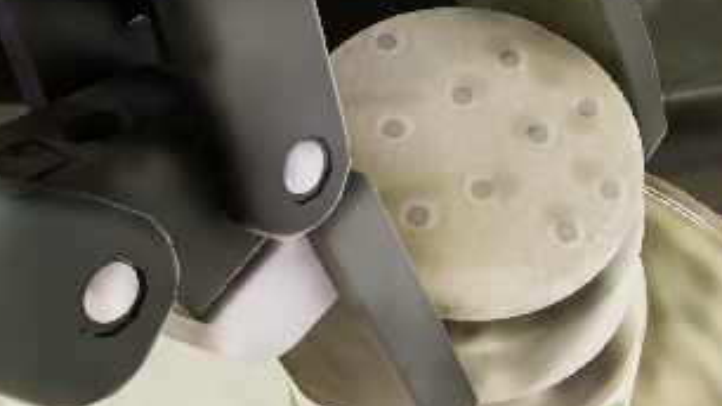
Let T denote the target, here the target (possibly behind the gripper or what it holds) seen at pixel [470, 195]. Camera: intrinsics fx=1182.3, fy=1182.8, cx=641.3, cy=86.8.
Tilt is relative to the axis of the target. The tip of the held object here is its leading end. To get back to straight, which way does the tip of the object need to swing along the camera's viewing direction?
Toward the camera
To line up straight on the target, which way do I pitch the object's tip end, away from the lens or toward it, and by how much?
Toward the lens, 11°
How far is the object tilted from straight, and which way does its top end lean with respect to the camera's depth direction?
11 degrees, top end toward the camera
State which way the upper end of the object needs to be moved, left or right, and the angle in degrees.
Left, 7 degrees
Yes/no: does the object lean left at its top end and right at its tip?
no
